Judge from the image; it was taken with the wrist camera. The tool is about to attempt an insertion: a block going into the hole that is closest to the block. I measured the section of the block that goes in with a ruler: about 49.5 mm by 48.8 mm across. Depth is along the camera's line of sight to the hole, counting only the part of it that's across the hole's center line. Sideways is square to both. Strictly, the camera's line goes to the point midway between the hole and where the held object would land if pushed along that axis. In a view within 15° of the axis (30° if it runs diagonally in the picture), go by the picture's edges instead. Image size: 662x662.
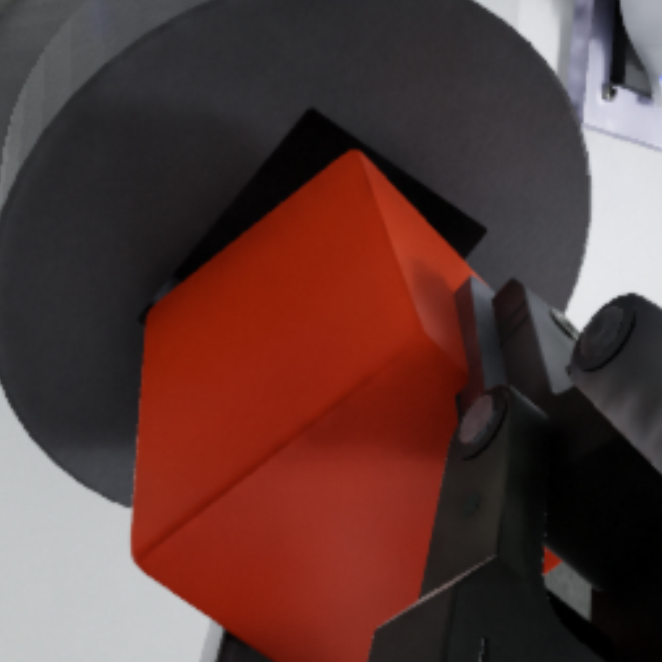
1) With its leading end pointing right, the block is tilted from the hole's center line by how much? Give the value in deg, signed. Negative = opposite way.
8
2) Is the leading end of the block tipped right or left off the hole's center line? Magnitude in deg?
right, 8°
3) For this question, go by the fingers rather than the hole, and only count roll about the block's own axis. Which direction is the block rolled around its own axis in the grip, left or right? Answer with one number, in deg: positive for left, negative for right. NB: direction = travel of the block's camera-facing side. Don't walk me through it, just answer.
-11
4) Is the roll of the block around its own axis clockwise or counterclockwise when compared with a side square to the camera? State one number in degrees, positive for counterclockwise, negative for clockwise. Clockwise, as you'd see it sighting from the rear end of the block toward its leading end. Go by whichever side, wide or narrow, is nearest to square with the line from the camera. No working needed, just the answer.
28
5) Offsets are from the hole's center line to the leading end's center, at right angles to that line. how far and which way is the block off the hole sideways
1 mm left
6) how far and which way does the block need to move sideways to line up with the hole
1 mm right
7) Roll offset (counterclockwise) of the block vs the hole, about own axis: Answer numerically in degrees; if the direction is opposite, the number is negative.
-10
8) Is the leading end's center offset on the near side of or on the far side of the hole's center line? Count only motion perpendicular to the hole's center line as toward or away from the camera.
far side
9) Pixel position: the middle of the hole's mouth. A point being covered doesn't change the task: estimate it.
(322, 272)
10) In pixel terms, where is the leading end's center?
(331, 305)
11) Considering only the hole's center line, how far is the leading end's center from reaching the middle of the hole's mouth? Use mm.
7 mm
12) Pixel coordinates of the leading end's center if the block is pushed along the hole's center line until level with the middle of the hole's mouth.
(321, 282)
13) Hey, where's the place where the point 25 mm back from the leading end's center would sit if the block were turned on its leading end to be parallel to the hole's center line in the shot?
(373, 397)
